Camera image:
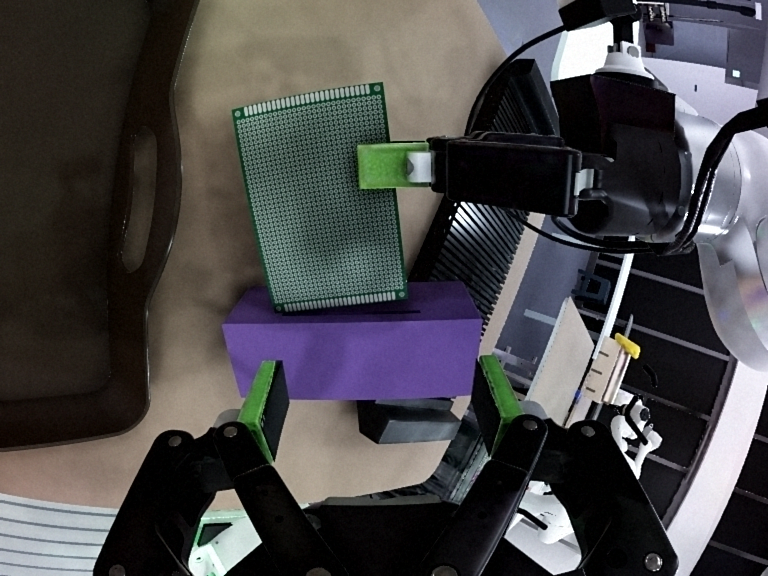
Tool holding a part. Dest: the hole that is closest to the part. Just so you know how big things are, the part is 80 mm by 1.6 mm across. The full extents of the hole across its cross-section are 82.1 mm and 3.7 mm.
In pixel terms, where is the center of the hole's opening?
(350, 313)
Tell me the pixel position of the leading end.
(339, 305)
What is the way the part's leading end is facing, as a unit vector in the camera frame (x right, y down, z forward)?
[0.12, 0.91, 0.40]
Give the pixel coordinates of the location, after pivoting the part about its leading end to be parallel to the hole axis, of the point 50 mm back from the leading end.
(333, 222)
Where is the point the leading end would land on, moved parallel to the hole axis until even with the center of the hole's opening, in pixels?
(340, 312)
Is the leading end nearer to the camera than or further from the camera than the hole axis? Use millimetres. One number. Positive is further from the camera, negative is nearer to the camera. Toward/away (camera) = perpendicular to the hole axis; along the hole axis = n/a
1.9
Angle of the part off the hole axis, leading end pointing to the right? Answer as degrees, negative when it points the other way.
5.7
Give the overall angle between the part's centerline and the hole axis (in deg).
5.7°
